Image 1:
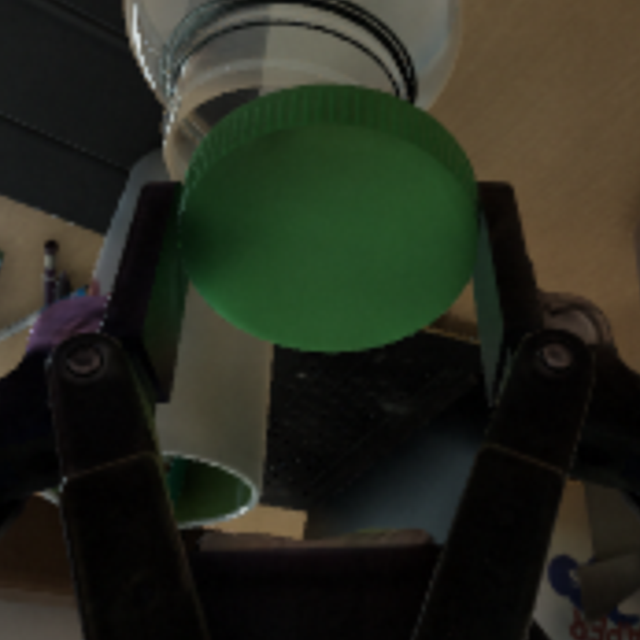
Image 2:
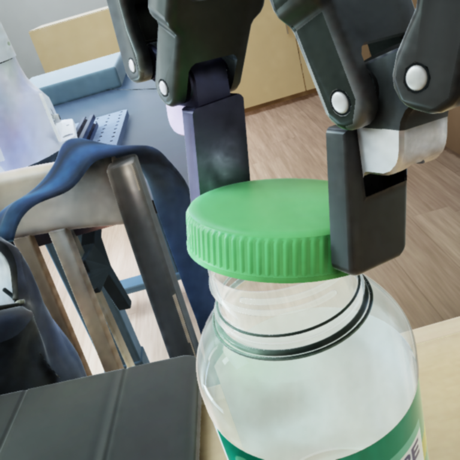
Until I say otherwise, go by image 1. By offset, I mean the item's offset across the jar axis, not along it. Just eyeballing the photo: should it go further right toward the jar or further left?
It should go further left.

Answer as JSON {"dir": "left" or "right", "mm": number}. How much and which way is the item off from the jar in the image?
{"dir": "right", "mm": 10.8}

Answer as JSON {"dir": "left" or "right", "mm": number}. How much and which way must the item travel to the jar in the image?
{"dir": "left", "mm": 10.8}

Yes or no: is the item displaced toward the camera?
No

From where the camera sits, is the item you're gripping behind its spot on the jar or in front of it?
Behind

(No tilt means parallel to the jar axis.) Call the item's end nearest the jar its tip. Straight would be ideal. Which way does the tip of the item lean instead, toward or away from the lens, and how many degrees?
Away from the lens, 14°
